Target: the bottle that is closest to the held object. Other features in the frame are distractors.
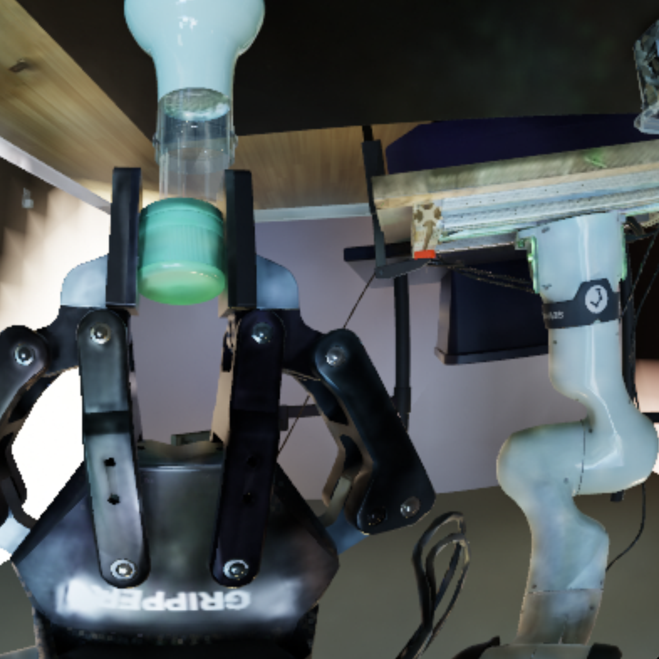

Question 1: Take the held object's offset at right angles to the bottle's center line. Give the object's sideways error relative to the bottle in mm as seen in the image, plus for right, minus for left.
-3.9 mm
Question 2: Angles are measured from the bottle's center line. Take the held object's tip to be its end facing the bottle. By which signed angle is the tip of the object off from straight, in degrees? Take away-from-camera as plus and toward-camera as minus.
+20°
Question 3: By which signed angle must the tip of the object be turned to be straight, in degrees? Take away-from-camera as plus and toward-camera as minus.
-20°
